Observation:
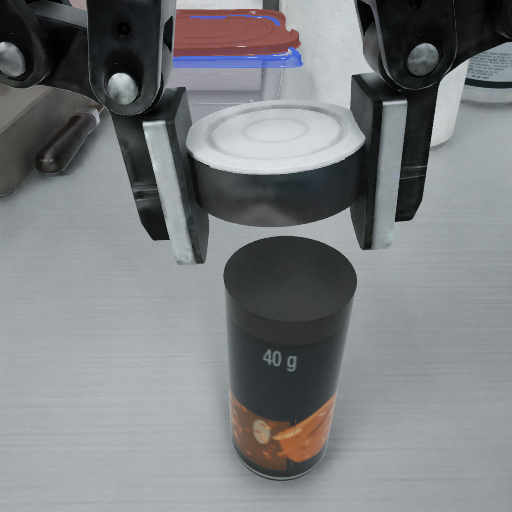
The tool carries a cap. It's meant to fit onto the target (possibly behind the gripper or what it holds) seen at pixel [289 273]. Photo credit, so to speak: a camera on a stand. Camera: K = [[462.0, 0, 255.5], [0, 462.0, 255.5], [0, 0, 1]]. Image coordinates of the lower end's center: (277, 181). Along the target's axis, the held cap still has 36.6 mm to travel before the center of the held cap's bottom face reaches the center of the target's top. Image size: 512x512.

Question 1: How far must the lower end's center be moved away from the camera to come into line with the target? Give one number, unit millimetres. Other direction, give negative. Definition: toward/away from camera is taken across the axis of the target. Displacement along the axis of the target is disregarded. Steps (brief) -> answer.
Lower end at (277, 181), target at (289, 273)
Gap along the axis ≈ 36.6 mm
Pushed straight on, it lands at (273, 295)
Its miss has a component of 23.0 px closer to the camera
Scale that way ≈ 2.21 px/mm
Offset = 23.0 / 2.21 = 10.4 mm
So: 10.4
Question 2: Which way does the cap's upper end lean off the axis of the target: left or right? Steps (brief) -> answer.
Lower end at (277, 181)
10 mm back along its center line: (275, 141)
If it were straight, that would be at (279, 141)
The difference has a component of 3.5 px left
At about 4.44 px/mm, that's 3.5 / 4.44 = 0.8 mm
Its upper end leans asin(0.8 / 10) = 5° that way, so its lower end points right
So: left
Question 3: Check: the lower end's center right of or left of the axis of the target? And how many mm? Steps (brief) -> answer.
Lower end at (277, 181), target at (289, 273)
Gap along the axis ≈ 36.6 mm
Pushed straight on, it lands at (273, 295)
Its miss has a component of 15.3 px left
Scale that way ≈ 3.4 px/mm
Offset = 15.3 / 3.4 = 4.5 mm
So: left, 4.5 mm
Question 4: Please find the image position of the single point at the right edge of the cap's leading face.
(364, 178)
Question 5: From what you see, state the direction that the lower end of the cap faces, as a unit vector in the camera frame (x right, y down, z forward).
[0.07, 0.81, 0.59]
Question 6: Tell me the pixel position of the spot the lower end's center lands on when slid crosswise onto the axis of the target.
(296, 162)
